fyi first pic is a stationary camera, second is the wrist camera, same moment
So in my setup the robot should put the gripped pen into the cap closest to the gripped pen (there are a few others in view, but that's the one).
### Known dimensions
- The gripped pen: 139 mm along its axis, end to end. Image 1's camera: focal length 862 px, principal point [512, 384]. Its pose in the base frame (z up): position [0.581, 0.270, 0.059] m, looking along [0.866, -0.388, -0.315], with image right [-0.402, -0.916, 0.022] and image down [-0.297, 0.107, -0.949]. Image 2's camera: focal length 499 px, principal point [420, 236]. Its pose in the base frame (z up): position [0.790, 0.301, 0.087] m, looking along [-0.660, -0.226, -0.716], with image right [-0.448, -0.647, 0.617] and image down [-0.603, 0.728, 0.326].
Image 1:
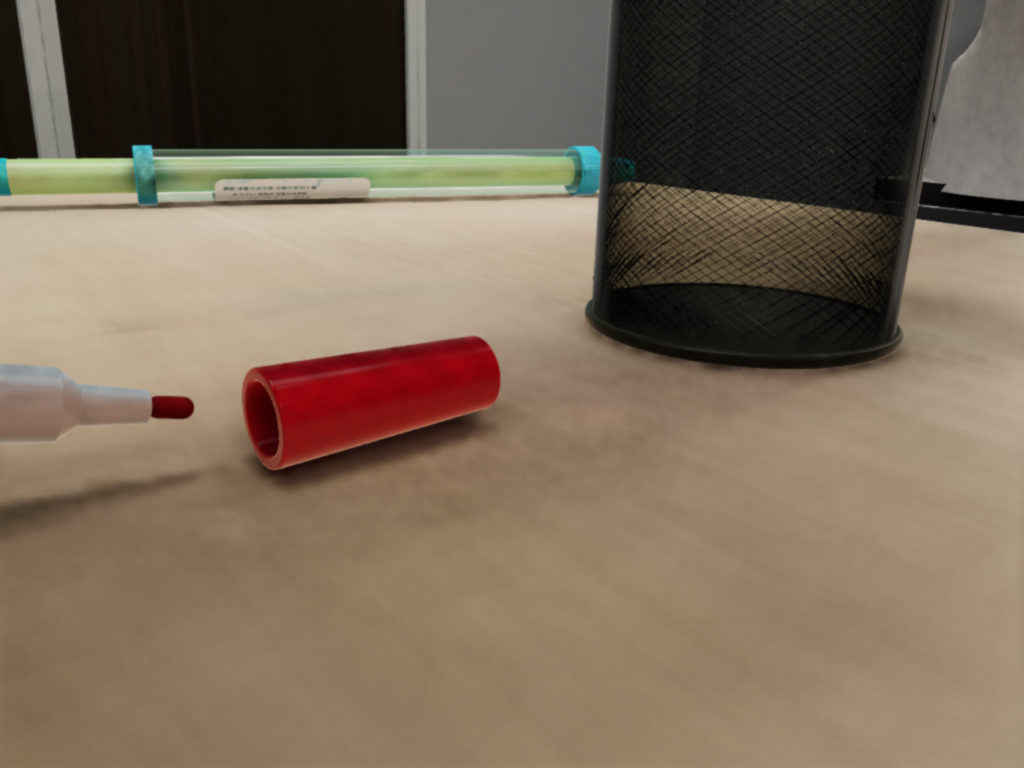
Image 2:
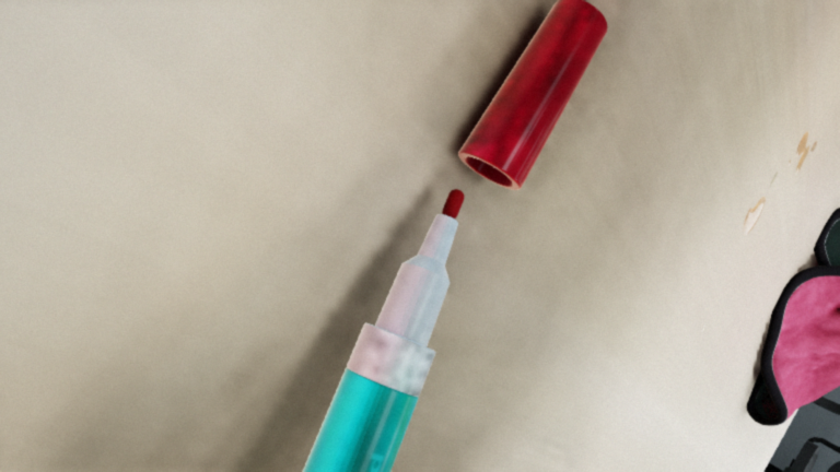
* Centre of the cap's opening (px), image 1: [261, 419]
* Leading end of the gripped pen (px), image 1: [193, 407]
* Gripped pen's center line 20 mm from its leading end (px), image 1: [54, 404]
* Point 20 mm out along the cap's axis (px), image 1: [130, 448]
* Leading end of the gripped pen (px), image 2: [459, 190]
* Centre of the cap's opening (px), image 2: [488, 172]
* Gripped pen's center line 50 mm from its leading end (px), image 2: [370, 411]
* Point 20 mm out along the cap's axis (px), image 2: [444, 245]
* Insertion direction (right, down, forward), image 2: [0.52, -0.86, 0.05]
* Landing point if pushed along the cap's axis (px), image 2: [478, 158]
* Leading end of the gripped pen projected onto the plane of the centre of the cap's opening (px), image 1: [243, 397]
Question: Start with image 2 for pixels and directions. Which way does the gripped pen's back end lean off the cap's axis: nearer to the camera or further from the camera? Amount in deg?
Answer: Nearer, 10 degrees
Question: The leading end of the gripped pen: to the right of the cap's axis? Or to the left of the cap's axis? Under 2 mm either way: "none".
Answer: Left
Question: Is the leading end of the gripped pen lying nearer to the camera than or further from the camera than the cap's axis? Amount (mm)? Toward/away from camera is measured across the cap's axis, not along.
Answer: Nearer, 6.2 mm
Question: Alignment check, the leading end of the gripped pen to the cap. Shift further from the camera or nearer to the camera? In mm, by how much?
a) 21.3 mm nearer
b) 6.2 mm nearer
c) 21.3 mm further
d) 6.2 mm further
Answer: d
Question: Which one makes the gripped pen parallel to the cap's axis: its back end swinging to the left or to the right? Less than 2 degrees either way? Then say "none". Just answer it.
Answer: Left
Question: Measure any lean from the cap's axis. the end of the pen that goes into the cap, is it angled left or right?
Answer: left
